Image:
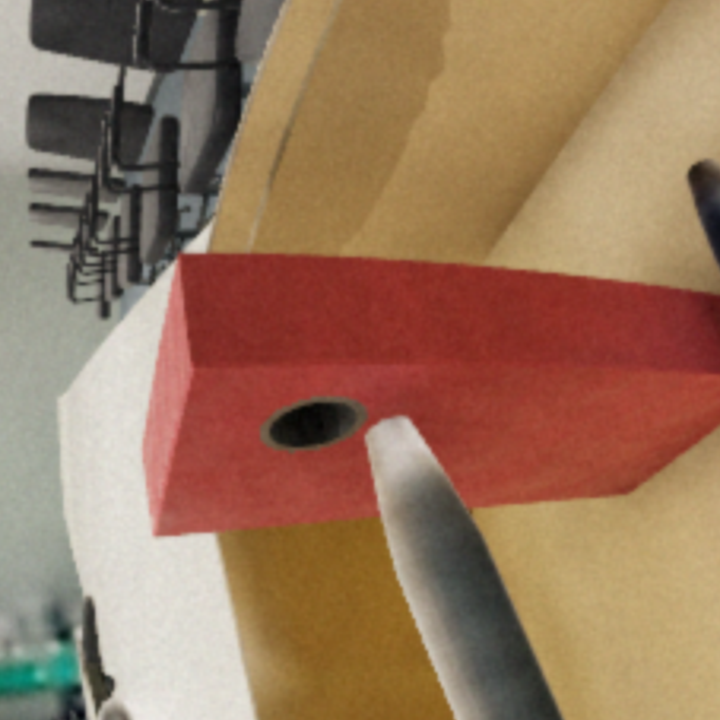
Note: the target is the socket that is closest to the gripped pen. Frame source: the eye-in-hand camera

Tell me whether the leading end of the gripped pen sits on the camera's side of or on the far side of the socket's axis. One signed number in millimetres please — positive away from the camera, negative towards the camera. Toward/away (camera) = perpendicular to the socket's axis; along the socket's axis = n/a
-1
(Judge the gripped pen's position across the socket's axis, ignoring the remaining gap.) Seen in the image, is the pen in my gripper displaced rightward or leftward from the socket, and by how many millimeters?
Rightward, 9 mm
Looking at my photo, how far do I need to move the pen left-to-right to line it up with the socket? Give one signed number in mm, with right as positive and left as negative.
-9 mm
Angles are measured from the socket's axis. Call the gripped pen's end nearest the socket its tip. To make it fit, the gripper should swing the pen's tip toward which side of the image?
Right
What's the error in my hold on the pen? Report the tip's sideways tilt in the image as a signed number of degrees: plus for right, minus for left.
-7°
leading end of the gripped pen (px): (387, 429)
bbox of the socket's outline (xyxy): [269, 401, 357, 447]
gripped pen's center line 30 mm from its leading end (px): (484, 659)
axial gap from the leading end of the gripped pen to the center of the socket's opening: 3 mm
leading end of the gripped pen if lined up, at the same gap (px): (318, 449)
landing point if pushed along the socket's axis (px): (381, 406)
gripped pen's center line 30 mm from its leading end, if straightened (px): (451, 669)
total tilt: 7°
